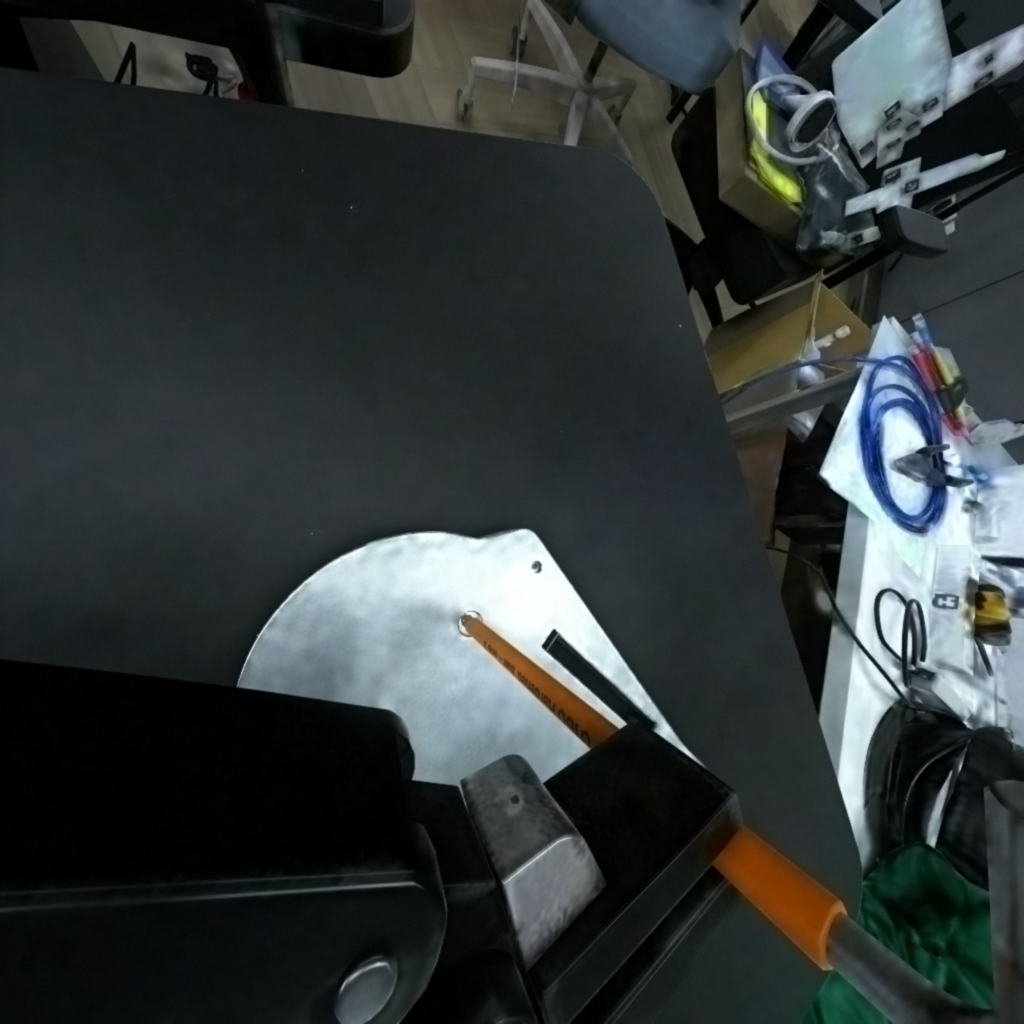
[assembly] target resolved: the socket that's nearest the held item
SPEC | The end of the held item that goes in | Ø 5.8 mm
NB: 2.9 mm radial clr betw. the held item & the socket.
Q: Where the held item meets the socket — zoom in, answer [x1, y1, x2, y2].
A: [410, 560, 510, 660]
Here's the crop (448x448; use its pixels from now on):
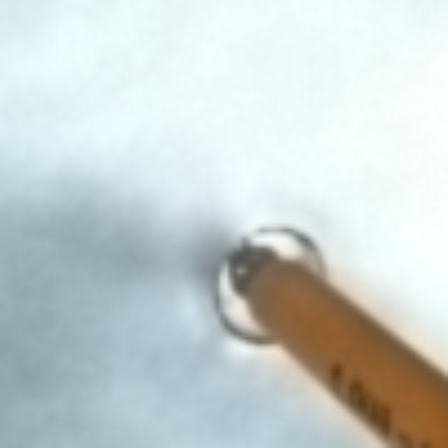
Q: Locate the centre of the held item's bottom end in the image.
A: (245, 263)
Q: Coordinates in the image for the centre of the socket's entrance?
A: (271, 285)
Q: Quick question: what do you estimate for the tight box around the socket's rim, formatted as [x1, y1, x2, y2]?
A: [219, 231, 321, 340]
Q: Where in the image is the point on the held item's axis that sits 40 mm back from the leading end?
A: (394, 390)
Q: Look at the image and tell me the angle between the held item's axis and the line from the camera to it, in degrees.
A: 26°
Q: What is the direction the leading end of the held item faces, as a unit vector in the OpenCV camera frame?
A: [-0.46, 0.00, 0.89]
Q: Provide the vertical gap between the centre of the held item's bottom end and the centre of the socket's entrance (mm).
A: 0.6 mm
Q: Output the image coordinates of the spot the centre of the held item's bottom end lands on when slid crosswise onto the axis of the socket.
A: (272, 287)
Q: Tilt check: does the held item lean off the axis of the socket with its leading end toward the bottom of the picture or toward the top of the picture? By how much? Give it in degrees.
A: up, 5°
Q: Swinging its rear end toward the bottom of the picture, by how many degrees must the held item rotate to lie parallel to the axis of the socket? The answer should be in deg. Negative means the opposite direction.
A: -5
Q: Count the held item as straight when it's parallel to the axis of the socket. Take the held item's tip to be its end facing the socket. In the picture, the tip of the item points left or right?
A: left
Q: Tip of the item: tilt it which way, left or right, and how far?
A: 5° to the right
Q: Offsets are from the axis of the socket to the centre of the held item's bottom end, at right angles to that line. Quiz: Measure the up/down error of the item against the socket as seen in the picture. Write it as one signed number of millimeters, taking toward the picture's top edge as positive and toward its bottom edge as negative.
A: +2.9 mm
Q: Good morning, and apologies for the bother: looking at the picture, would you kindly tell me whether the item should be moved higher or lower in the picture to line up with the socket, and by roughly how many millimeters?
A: Lower, by 2.9 mm
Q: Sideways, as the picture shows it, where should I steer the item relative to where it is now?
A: Further right
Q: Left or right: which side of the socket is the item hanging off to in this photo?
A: left
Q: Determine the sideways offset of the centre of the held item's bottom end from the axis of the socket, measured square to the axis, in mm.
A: 4.3 mm
